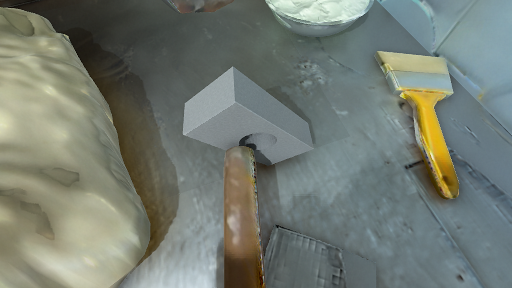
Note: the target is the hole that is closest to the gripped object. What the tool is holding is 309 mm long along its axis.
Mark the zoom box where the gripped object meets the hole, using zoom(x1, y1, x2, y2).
zoom(150, 98, 340, 288)
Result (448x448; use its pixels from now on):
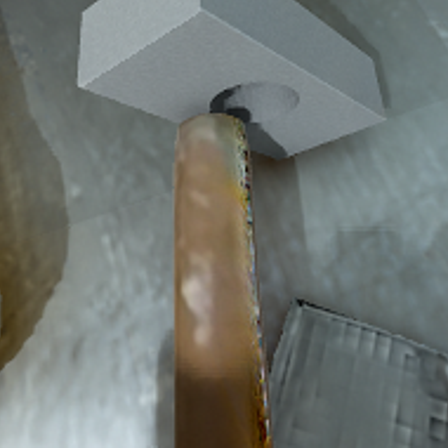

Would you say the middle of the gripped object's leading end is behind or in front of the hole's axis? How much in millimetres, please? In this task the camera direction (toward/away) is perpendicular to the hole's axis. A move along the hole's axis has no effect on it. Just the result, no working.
behind, 10.3 mm

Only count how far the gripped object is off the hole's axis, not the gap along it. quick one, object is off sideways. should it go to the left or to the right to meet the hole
to the right
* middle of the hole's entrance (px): (254,104)
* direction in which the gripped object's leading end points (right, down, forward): [-0.08, -0.88, 0.46]
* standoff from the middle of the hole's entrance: 1.5 mm
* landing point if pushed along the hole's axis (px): (210,120)
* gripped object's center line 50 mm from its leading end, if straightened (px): (218,260)
